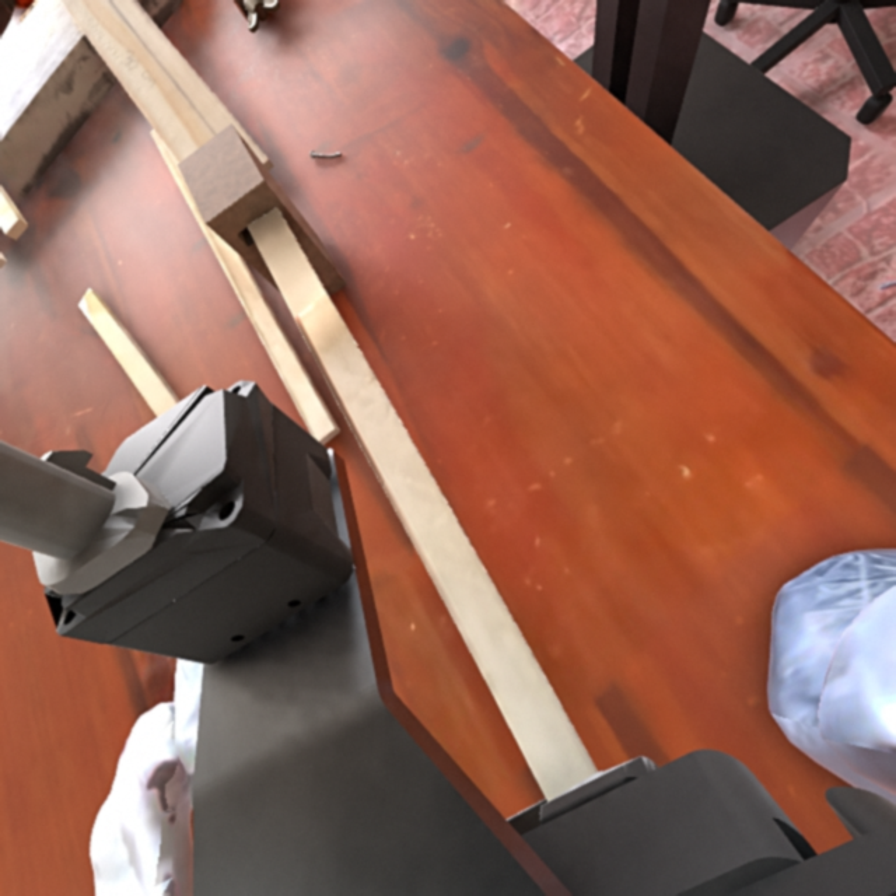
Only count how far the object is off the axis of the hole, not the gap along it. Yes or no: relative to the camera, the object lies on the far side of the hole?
No
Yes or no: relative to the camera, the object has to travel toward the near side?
No
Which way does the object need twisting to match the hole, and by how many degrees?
Counterclockwise, 6°
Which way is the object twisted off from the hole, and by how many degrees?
Clockwise, 6°
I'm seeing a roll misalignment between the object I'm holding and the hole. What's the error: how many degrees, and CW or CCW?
6° CW
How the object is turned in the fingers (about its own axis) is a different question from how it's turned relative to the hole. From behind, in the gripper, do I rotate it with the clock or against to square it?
against
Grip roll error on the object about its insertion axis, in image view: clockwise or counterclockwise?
clockwise
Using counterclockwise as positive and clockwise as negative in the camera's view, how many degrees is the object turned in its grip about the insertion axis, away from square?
-8°
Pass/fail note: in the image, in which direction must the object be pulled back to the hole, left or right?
Left
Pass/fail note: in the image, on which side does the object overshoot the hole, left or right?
Right
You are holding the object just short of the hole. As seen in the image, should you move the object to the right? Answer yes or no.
No
